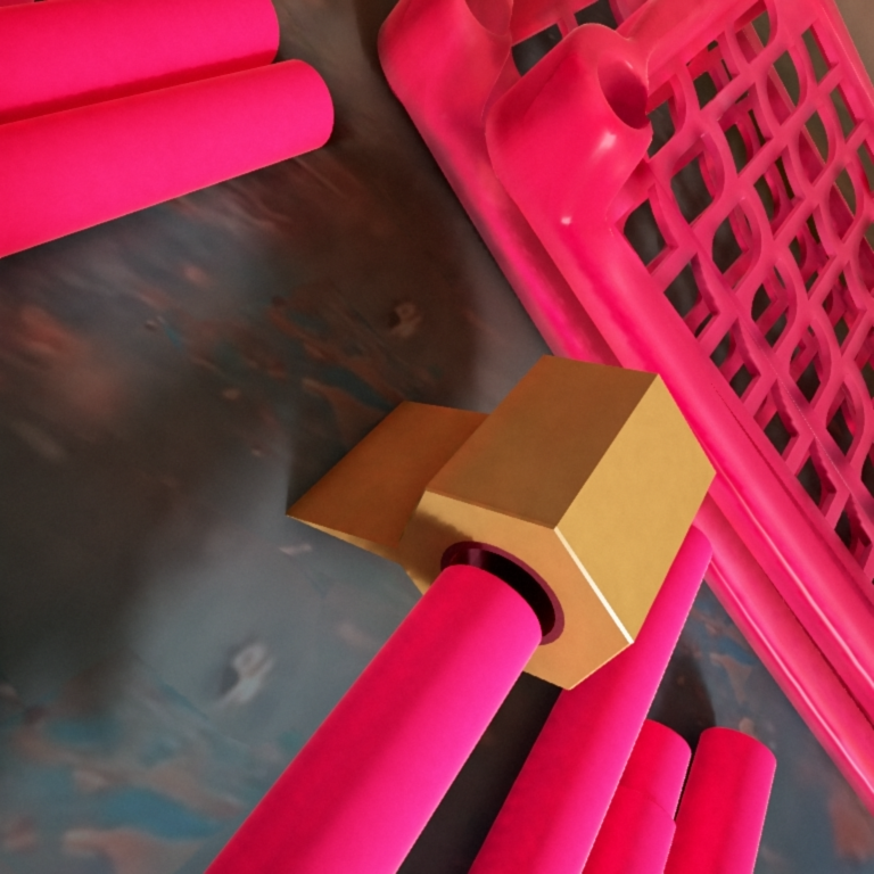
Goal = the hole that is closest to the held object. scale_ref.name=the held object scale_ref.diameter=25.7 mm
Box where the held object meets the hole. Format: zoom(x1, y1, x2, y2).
zoom(250, 444, 680, 874)
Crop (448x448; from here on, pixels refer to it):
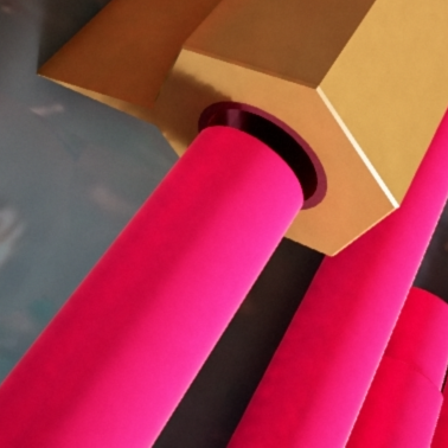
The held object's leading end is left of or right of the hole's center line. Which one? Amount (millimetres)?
0.3 mm left
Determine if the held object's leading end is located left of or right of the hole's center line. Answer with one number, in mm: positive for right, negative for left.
-0.3
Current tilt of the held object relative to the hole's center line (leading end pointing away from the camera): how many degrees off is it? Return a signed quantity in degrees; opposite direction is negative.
-3
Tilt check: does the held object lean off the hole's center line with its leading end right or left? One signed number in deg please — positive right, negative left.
1
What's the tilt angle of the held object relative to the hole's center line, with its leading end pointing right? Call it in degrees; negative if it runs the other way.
1
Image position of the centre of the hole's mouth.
(259, 157)
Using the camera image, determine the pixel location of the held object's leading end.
(249, 170)
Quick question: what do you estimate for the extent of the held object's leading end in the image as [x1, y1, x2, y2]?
[198, 124, 304, 213]
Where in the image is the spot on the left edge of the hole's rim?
(208, 120)
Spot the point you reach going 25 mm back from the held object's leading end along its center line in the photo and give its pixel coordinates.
(181, 265)
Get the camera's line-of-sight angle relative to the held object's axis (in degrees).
62
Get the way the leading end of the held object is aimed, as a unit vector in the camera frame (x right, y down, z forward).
[0.56, -0.59, 0.58]
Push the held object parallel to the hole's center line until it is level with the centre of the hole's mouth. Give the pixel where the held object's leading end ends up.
(259, 155)
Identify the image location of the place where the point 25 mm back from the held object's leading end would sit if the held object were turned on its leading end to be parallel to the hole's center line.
(184, 264)
